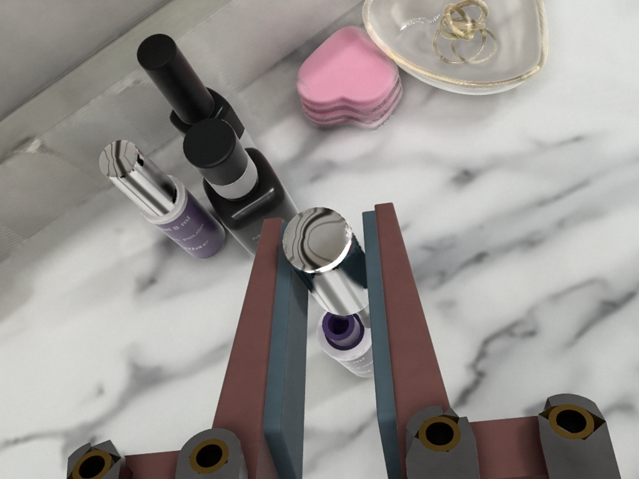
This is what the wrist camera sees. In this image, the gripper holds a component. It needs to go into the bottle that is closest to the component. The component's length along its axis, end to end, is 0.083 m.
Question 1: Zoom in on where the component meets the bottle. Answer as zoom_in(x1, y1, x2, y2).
zoom_in(270, 220, 430, 380)
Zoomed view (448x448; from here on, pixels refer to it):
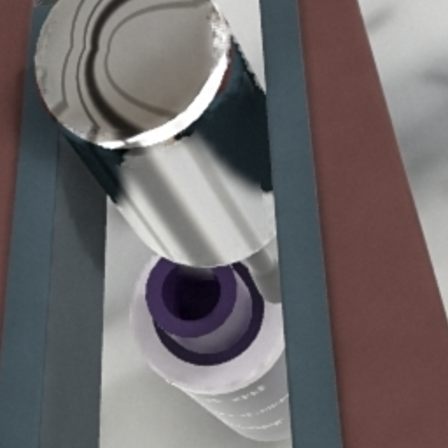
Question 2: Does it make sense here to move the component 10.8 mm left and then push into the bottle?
Yes. It's already straight, so go ahead.
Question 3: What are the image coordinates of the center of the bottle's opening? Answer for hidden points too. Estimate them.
(191, 291)
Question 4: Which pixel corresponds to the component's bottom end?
(276, 287)
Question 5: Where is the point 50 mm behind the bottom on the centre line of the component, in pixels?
(204, 172)
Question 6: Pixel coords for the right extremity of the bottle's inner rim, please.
(221, 290)
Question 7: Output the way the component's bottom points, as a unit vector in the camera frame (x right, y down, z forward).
[0.20, 0.32, 0.93]
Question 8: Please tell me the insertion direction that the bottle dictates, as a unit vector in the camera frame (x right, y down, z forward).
[0.19, 0.32, 0.93]
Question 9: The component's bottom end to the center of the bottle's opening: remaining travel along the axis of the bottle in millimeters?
Hard to tell from nearly end-on: about 0 to 23 mm. A side view would help.
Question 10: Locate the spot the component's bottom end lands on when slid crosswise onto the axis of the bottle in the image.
(183, 281)
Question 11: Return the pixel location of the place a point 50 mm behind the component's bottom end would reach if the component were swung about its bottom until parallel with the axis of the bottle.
(211, 173)
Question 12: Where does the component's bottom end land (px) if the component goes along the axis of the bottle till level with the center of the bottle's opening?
(282, 297)
